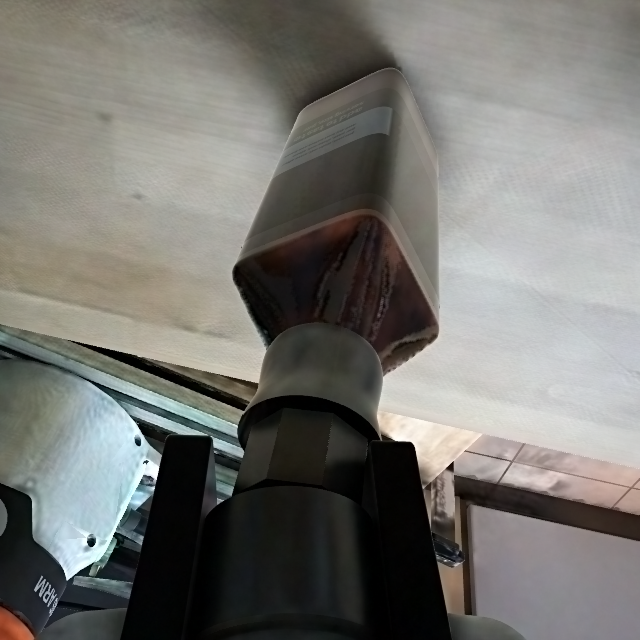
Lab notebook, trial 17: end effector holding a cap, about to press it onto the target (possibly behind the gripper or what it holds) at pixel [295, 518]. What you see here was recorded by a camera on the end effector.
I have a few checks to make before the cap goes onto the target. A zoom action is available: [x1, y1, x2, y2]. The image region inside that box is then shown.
[160, 360, 420, 620]
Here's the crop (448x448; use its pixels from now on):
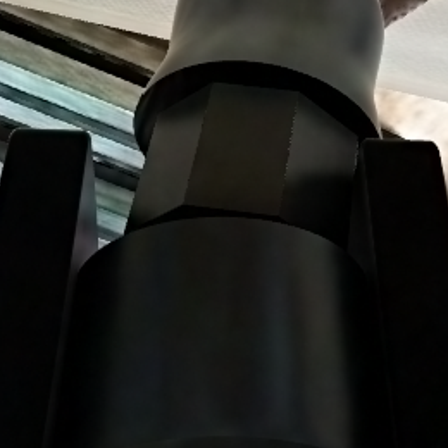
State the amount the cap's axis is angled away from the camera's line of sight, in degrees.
61.6°
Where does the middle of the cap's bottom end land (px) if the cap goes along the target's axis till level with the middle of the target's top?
[230, 259]
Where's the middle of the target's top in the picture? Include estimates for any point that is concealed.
[233, 272]
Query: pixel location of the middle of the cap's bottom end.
[222, 299]
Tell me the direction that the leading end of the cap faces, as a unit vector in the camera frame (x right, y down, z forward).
[-0.02, -0.66, 0.75]
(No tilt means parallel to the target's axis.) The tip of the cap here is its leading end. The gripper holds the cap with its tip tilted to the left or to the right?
The tip is tilted to the left.
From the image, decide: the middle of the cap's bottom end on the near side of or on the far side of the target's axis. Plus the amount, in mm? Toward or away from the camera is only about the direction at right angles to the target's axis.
near side, 2.2 mm
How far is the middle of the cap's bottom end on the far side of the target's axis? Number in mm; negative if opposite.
-2.2
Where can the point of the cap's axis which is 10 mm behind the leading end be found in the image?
[220, 413]
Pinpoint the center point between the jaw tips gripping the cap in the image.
[226, 193]
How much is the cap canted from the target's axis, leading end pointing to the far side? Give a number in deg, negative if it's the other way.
1.3
